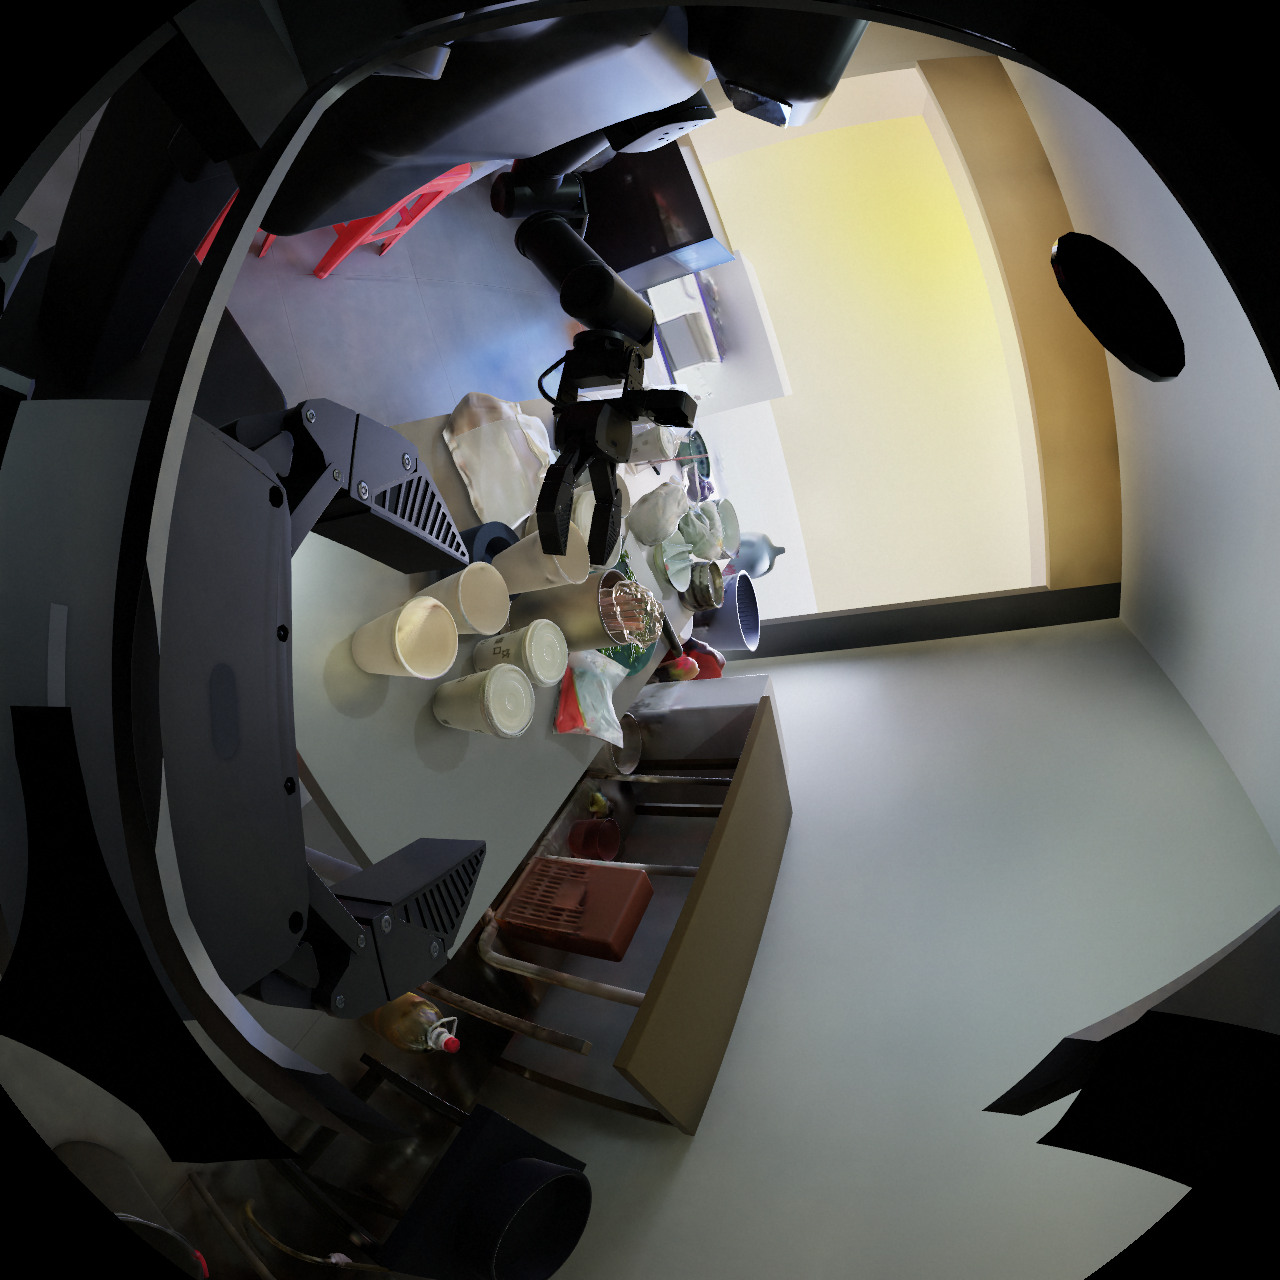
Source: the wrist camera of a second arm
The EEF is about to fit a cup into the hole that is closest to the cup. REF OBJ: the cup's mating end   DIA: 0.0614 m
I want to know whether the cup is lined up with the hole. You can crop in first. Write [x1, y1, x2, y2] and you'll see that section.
[460, 500, 600, 640]
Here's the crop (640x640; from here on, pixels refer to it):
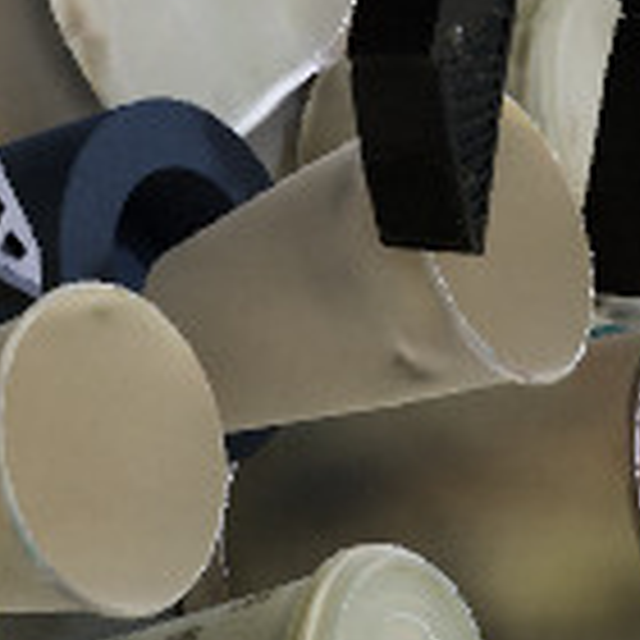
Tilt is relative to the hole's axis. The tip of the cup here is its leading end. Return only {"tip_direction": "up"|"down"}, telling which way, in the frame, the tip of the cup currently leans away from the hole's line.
{"tip_direction": "down"}
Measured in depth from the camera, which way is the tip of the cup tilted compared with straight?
Toward the camera
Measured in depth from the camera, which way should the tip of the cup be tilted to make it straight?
Away from the camera
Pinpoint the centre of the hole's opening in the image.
(192,280)
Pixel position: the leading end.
(206,339)
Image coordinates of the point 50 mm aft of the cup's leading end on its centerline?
(350,285)
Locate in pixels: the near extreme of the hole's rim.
(116,298)
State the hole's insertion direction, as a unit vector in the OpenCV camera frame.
[-0.88, 0.11, 0.45]
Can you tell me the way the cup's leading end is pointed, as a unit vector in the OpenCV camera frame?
[-0.88, 0.21, 0.43]
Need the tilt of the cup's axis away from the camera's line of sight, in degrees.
53 degrees
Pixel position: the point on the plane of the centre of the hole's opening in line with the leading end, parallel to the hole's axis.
(193,342)
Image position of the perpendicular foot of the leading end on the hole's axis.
(204,277)
